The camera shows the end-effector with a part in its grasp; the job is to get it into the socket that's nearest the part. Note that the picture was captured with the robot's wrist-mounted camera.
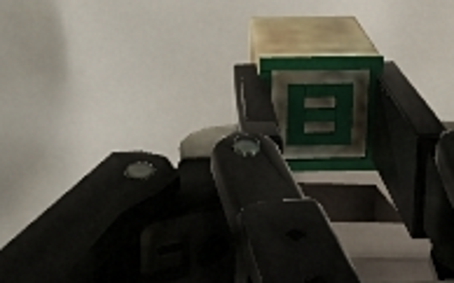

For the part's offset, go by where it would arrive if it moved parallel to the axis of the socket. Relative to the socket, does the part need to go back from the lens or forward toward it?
Back from the lens, 9.2 mm.
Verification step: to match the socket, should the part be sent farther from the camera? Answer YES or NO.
YES
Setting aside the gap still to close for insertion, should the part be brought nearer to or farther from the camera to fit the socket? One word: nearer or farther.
farther
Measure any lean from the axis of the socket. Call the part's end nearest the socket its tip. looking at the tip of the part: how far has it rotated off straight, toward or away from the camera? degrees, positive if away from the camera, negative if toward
+15°
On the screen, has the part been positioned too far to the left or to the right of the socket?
It has been positioned too far to the left.
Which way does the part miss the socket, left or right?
left
